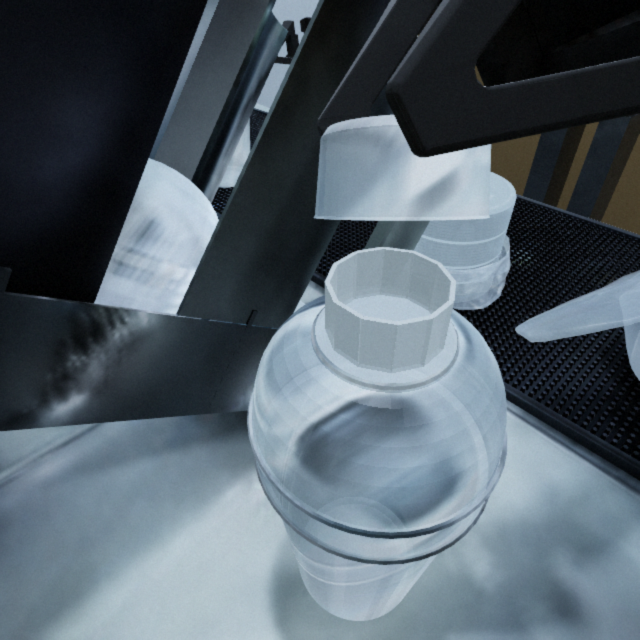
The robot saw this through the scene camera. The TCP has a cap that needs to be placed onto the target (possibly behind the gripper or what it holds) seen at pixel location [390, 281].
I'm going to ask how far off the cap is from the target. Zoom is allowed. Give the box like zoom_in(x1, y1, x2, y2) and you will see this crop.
zoom_in(220, 120, 520, 420)
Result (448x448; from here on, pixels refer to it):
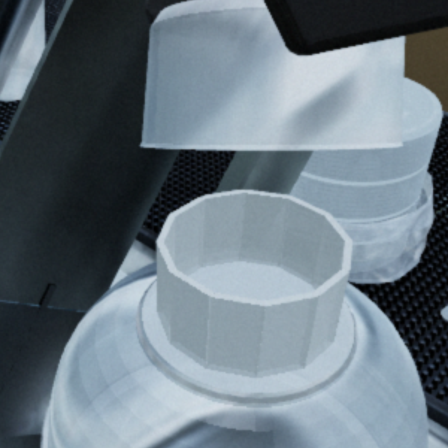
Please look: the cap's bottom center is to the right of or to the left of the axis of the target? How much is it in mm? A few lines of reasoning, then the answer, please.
Bottom at [266, 145], target at [254, 241]
Gap along the axis ≈ 20.0 mm
Pushed straight on, it lands at [256, 242]
Its miss has a component of 2.1 px right
Scale that way ≈ 5.42 px/mm
Offset = 2.1 / 5.42 = 0.4 mm
Final answer: 0.4 mm right
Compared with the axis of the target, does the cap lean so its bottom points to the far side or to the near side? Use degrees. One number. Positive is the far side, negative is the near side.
-26
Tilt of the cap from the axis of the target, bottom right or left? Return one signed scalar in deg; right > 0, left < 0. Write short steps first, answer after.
Bottom at [266, 145]
10 mm back along its center line: [269, 82]
If it were straight, that would be at [273, 87]
The difference has a component of 4.7 px left
At about 6.32 px/mm, that's 4.7 / 6.32 = 0.7 mm
Its top leans asin(0.7 / 10) = 4° that way, so its bottom points right
Final answer: 4
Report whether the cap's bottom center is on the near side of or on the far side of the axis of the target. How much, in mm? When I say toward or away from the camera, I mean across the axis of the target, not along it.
0.3 mm to the near side
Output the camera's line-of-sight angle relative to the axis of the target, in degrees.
54
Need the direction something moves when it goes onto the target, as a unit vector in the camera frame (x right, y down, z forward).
[0.01, 0.76, 0.66]
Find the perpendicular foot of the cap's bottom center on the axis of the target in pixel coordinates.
[264, 144]
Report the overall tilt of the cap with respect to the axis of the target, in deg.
26
